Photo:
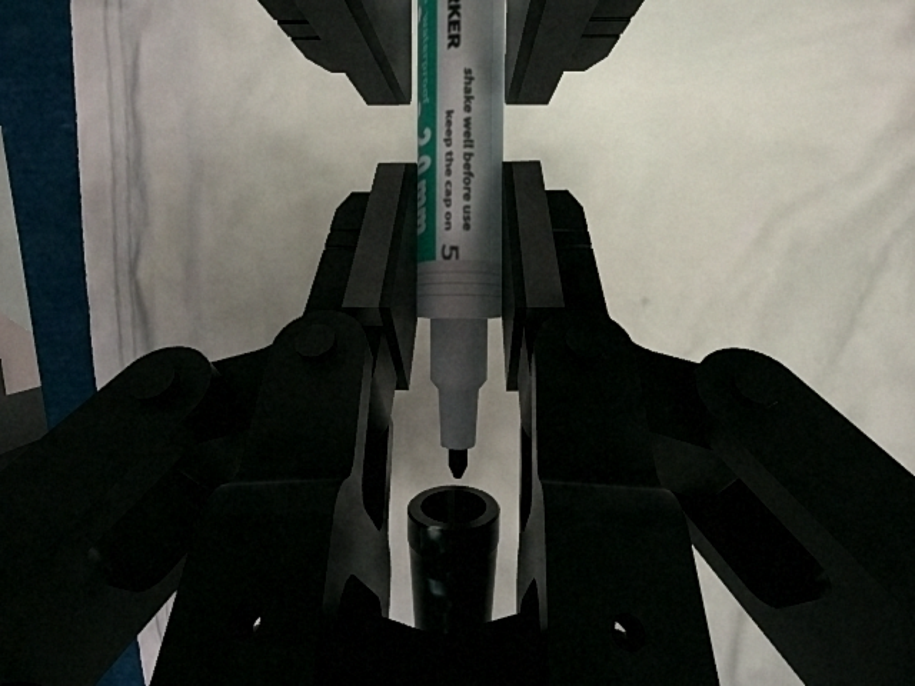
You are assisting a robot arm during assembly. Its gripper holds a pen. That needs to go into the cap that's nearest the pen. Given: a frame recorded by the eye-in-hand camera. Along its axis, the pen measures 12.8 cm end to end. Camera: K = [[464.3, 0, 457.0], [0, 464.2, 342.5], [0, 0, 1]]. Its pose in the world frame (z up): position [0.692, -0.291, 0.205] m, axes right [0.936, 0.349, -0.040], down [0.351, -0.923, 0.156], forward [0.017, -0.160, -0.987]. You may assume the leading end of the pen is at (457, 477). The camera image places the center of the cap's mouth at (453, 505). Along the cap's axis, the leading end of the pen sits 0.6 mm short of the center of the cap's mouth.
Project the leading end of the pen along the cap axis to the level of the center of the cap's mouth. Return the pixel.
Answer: (457, 480)

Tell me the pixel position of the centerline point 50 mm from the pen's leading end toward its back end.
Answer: (459, 221)

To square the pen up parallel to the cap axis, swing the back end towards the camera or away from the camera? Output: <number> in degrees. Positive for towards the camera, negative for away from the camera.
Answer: 6

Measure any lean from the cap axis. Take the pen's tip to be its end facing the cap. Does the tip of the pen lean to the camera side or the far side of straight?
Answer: It leans to the camera side, by 6°.

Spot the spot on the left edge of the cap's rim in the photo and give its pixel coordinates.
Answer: (420, 505)

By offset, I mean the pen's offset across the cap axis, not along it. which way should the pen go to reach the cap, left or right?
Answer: left

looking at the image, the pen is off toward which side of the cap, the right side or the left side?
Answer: the right side

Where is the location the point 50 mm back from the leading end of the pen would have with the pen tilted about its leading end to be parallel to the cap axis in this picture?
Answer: (459, 216)

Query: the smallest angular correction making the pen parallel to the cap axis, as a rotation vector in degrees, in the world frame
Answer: [6, 2, 0]

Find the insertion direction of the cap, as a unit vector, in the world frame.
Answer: [0.34, -0.94, 0.00]

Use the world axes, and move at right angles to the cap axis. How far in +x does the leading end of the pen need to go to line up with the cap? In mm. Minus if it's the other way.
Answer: -0.3

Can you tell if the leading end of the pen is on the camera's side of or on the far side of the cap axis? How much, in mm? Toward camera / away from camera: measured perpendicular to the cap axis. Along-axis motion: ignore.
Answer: Far side, 9.7 mm

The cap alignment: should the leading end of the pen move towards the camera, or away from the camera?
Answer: Towards

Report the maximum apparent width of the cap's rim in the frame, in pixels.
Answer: 65 px

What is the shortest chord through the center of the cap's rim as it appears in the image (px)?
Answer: 33 px

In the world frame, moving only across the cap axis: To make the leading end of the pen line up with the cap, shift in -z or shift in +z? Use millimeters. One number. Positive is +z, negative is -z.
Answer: 9.7

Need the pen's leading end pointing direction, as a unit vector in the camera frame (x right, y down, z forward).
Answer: [-0.01, 1.00, 0.05]

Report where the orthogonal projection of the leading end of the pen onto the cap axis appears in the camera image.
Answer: (453, 502)
